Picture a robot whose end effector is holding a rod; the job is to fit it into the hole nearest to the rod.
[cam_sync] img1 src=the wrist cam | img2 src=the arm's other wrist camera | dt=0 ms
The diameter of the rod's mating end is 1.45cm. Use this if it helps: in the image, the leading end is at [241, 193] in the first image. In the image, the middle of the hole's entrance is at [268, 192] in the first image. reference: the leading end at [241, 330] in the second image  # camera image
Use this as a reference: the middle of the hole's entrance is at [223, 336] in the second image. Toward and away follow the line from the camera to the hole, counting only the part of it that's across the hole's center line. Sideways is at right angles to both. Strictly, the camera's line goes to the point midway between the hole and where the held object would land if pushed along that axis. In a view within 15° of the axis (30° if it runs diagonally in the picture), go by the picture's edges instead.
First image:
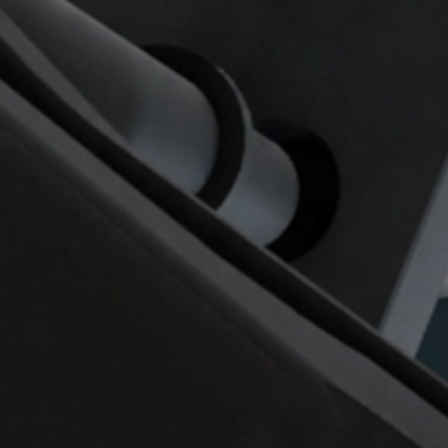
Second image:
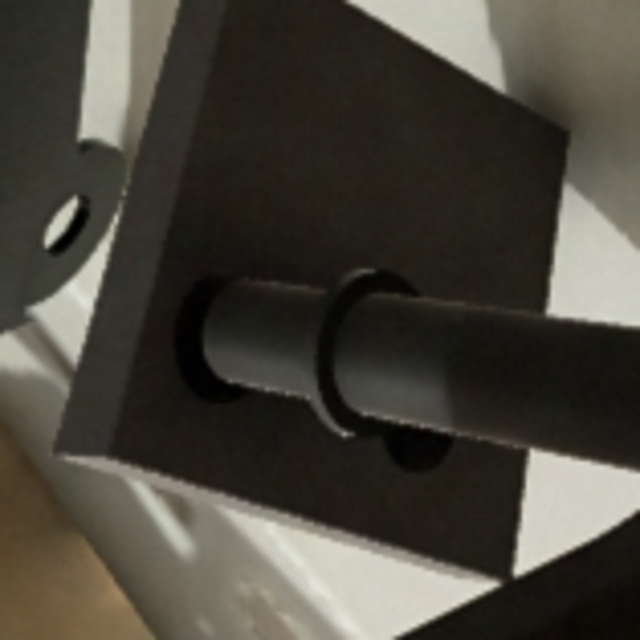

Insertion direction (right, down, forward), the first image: [0.39, 0.21, 0.90]
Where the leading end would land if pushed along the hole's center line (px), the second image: [216, 330]
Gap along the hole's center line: 5.8 mm

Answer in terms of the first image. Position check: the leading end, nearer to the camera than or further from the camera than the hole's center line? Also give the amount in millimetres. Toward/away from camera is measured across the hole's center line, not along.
Further, 0.2 mm
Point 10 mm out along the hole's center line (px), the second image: [267, 335]
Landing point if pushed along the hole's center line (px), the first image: [261, 203]
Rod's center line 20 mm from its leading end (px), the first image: [181, 161]

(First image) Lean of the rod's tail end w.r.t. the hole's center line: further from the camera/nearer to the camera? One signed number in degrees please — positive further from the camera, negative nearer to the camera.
-7
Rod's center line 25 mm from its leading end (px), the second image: [353, 349]

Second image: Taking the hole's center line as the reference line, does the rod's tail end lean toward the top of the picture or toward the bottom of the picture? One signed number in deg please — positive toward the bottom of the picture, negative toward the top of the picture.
7

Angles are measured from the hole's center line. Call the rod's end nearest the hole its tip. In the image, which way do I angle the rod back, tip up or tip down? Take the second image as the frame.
Tip down

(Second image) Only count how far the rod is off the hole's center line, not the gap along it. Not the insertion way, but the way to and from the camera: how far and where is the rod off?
1.4 mm too close to the camera

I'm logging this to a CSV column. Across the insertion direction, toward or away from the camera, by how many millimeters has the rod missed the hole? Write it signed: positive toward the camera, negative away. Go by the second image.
1.4
